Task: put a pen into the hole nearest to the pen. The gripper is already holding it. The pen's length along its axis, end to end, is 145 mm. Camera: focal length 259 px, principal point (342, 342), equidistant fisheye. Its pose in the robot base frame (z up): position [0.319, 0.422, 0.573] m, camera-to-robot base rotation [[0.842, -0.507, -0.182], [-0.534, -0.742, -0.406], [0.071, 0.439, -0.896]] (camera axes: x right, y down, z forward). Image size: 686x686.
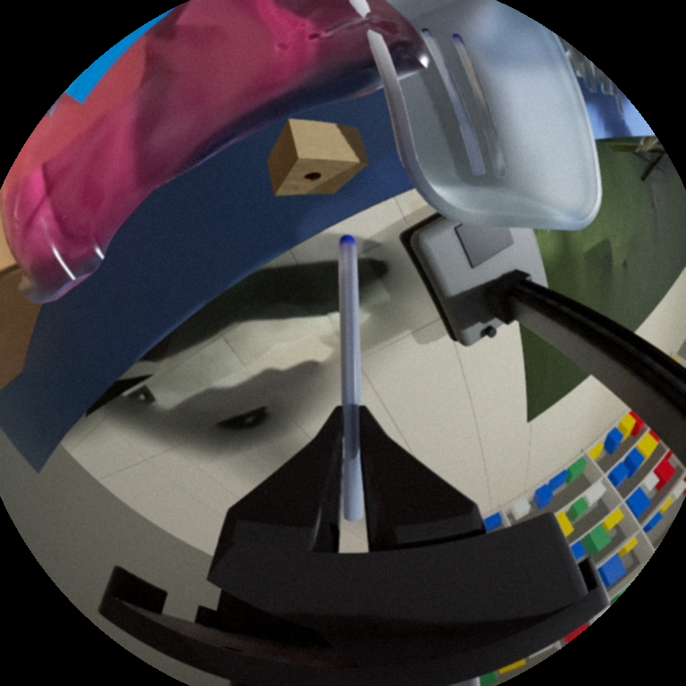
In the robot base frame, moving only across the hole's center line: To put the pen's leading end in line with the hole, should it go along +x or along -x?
-x
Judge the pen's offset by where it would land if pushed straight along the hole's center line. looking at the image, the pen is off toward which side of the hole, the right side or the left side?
the right side
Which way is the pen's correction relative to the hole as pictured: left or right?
Left
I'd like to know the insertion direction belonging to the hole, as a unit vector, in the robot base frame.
[0.32, 0.90, -0.29]
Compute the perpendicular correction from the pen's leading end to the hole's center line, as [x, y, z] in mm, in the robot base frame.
[-8.6, 4.8, 5.8]
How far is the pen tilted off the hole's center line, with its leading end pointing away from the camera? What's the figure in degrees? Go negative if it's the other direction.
14
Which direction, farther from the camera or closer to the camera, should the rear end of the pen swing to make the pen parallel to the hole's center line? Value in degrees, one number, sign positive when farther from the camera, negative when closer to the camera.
14
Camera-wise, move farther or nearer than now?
Nearer
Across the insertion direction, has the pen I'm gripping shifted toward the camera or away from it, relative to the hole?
It has shifted away from the camera.
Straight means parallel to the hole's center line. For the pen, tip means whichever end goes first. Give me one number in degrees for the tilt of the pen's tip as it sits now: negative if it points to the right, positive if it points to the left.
-12°
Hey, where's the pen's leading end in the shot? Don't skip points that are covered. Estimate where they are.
(347, 237)
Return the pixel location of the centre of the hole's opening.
(311, 177)
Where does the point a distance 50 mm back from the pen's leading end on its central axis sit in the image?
(349, 335)
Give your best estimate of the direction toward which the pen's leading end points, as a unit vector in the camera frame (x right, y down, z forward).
[-0.02, -1.00, 0.07]
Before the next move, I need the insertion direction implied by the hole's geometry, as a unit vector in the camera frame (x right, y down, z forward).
[-0.24, -0.96, -0.16]
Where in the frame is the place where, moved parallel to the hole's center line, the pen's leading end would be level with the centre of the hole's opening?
(331, 177)
